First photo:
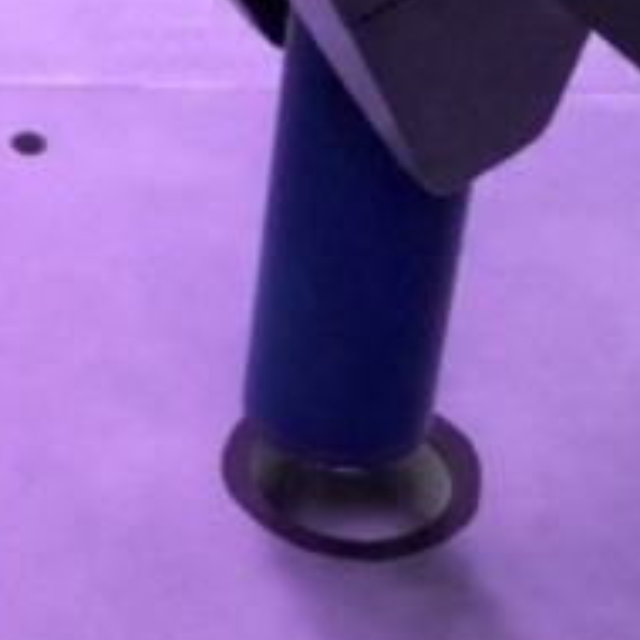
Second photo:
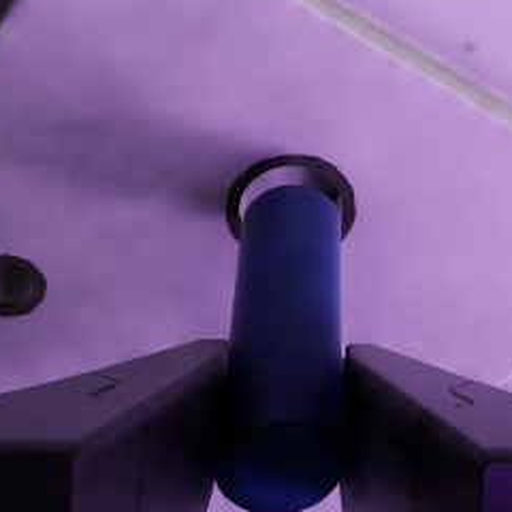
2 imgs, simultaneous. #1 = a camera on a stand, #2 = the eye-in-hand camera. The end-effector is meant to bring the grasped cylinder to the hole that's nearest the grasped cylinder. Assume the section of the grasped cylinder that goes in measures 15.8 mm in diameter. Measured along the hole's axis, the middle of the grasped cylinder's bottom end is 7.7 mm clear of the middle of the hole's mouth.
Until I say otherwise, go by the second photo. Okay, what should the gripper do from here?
Shift the grasped cylinder 2.6 mm further from the camera. Then guide it straight in.
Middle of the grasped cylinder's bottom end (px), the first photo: (336, 411)
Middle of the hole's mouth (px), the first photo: (352, 471)
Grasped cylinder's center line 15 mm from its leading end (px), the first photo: (358, 265)
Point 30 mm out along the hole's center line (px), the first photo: (395, 184)
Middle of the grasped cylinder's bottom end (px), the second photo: (291, 223)
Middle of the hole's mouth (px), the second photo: (291, 209)
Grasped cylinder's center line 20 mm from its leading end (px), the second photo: (287, 308)
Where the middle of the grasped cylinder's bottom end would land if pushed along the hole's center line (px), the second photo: (293, 196)
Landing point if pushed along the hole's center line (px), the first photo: (326, 480)
